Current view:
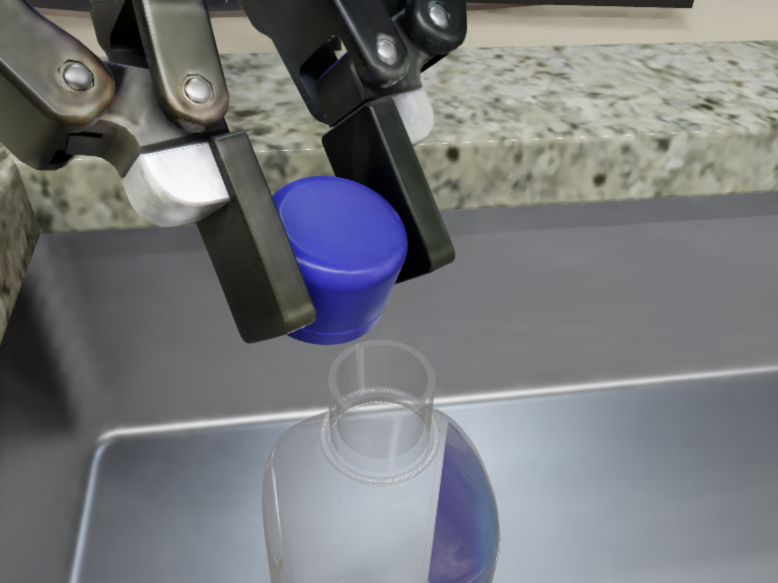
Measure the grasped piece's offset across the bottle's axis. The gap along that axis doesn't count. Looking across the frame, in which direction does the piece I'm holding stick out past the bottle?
To the left.
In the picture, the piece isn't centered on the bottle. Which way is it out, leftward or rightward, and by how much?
Leftward, 14.6 mm
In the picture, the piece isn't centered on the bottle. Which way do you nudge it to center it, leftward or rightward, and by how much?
Rightward, 14.6 mm
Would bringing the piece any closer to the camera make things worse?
No
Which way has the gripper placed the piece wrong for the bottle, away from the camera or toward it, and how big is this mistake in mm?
Away from the camera, 6.9 mm.
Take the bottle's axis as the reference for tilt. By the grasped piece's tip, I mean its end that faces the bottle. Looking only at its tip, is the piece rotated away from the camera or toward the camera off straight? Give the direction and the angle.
Away from the camera, 9°
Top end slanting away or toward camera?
toward
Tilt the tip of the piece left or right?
Right
